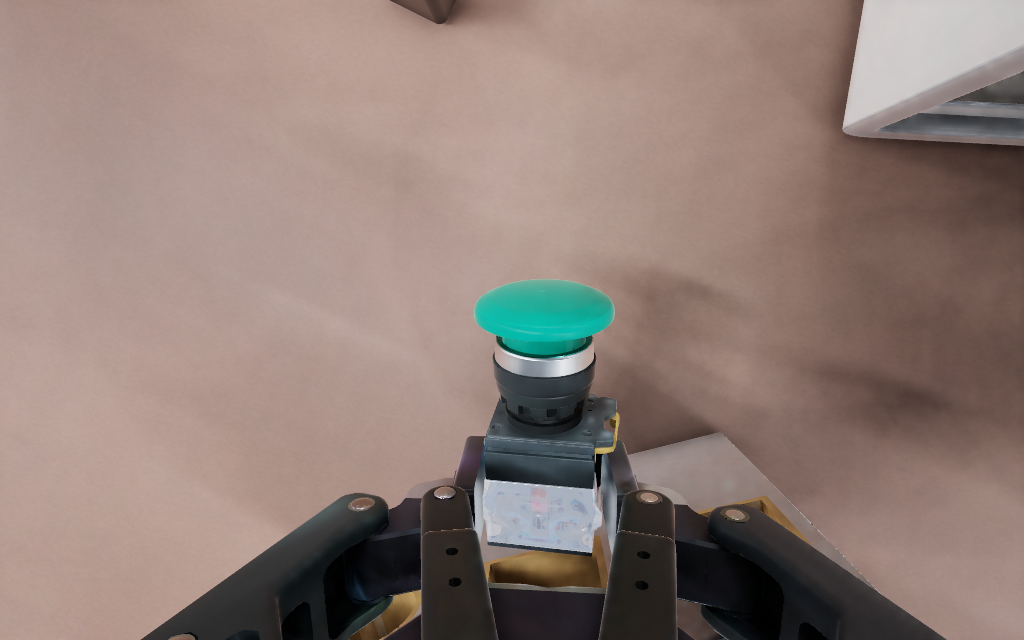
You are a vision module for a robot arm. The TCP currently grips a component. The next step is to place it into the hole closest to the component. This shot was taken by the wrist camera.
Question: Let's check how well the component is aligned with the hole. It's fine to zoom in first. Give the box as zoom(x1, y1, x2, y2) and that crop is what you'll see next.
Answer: zoom(350, 80, 910, 640)
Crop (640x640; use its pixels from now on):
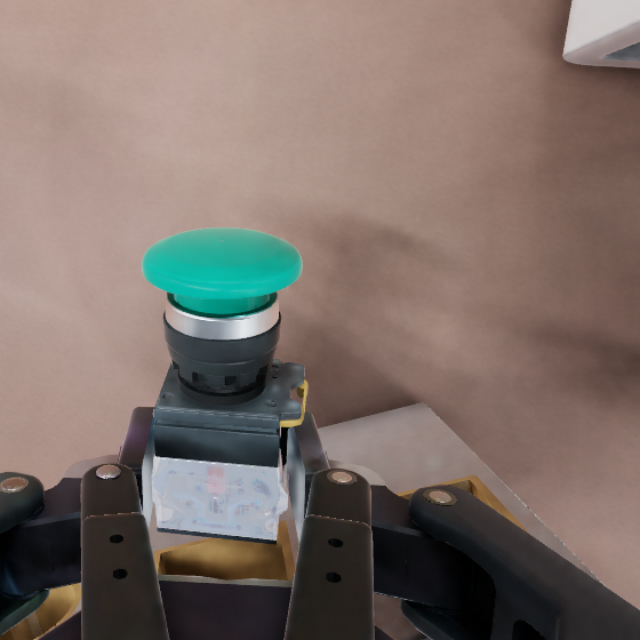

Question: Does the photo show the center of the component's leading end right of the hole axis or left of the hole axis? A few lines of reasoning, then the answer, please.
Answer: Leading end at (221, 503), hole at (218, 567)
Gap along the axis ≈ 17.9 mm
Pushed straight in, it lands at (238, 560)
Its miss has a component of 20.6 px right
Scale that way ≈ 3.45 px/mm
Offset = 20.6 / 3.45 = 6.0 mm
So: Right

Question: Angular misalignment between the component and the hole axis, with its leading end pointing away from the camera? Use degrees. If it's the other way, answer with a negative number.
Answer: 17

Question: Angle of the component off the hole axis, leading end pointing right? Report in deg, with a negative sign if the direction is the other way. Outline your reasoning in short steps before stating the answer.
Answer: Leading end at (221, 503)
50 mm back along its center line: (221, 351)
If it were straight, that would be at (174, 340)
The difference has a component of 39.9 px right
At about 3.71 px/mm, that's 39.9 / 3.71 = 10.8 mm
Its rear end leans asin(10.8 / 50) = 12° that way, so its leading end points left
So: -12

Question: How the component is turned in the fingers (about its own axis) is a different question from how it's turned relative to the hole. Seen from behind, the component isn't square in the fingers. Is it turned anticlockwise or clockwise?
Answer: clockwise

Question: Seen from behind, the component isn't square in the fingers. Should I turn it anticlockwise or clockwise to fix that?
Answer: anticlockwise

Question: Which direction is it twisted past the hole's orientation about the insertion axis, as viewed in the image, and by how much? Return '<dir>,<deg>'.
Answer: clockwise,9

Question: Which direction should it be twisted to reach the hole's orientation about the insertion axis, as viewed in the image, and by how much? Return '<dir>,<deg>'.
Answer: counterclockwise,9

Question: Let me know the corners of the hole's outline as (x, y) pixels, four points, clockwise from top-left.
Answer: (160, 553), (278, 525), (288, 584), (150, 616)

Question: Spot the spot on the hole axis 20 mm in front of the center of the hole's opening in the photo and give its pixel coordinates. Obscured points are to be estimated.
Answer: (200, 504)

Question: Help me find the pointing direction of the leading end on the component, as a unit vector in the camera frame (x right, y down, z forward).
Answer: [0.02, 0.93, 0.38]
